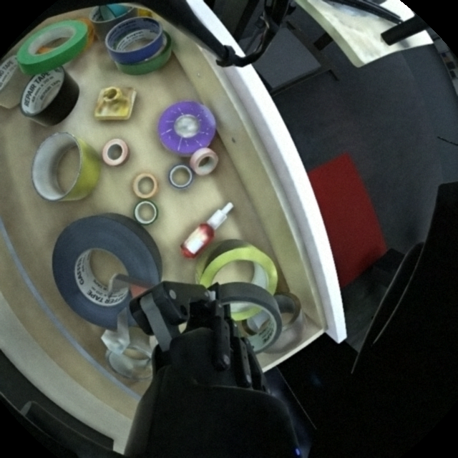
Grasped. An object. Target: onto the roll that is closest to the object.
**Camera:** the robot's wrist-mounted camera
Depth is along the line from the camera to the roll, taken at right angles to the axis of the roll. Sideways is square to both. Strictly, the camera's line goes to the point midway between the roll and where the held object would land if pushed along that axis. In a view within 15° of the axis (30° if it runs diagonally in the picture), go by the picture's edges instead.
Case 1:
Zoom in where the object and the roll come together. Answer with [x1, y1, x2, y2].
[140, 230, 300, 390]
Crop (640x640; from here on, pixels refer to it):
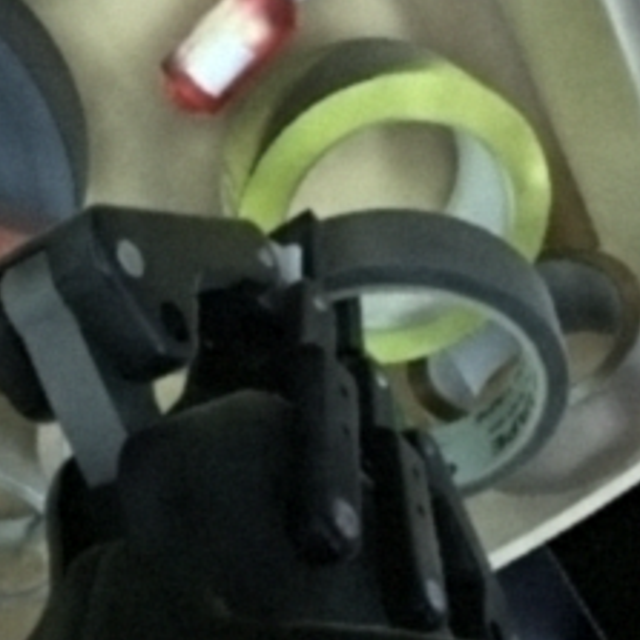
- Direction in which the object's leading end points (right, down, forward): [0.04, -0.26, 0.96]
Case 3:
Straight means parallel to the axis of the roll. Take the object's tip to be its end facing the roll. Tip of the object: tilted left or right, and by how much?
Right by 16.1°
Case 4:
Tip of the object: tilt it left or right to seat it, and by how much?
Left by 16.1°
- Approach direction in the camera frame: [-0.23, -0.17, 0.96]
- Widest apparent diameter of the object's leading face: 329 px
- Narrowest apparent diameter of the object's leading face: 244 px
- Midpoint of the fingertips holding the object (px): (301, 259)
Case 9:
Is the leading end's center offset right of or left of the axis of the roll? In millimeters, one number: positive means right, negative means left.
-20.1
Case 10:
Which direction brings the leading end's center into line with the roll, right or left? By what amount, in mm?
20.1 mm right
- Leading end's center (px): (390, 345)
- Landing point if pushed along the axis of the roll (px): (354, 272)
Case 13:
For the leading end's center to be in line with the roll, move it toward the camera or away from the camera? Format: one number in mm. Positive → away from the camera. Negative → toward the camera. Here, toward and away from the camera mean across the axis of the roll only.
-5.8
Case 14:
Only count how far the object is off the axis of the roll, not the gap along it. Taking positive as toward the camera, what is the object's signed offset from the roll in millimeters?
-5.8 mm
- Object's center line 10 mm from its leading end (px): (390, 369)
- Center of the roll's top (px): (401, 230)
